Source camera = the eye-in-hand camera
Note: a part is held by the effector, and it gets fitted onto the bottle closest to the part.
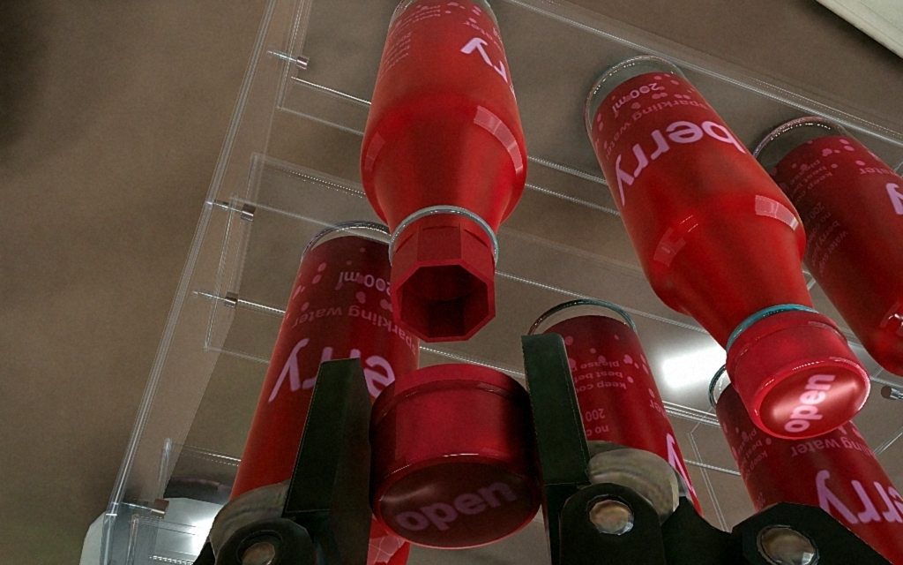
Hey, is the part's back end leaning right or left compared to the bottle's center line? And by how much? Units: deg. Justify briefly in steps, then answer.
Leading end at [452, 419]
10 mm back along its center line: [455, 468]
If it were straight, that would be at [453, 465]
The difference has a component of 2.0 px right
At about 6.03 px/mm, that's 2.0 / 6.03 = 0.3 mm
Its back end leans asin(0.3 / 10) = 2° that way, so its leading end points left
Final answer: 2 degrees right

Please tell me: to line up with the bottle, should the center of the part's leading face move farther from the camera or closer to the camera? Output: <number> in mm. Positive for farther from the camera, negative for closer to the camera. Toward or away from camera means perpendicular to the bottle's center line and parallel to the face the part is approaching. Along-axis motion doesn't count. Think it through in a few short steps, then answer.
Leading end at [452, 419], bottle at [443, 302]
Gap along the axis ≈ 33.3 mm
Pushed straight on, it lands at [451, 303]
Its miss has a component of 1.4 px farther from the camera
Scale that way ≈ 3.64 px/mm
Offset = 1.4 / 3.64 = 0.4 mm
Final answer: -0.4

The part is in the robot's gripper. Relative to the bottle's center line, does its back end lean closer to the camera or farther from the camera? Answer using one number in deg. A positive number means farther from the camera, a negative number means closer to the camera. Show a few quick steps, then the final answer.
Leading end at [452, 419]
10 mm back along its center line: [455, 468]
If it were straight, that would be at [453, 465]
The difference has a component of 2.6 px farther from the camera
At about 3.9 px/mm, that's 2.6 / 3.9 = 0.7 mm
Its back end leans asin(0.7 / 10) = 4° that way, so its leading end points closer to the camera
Final answer: 4
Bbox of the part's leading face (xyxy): [370, 363, 534, 468]
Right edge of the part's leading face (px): [534, 417]
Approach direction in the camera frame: [-0.01, -0.59, 0.81]
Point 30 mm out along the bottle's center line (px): [442, 404]
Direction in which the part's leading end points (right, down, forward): [-0.04, -0.64, 0.76]
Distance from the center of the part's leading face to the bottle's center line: 1.8 mm
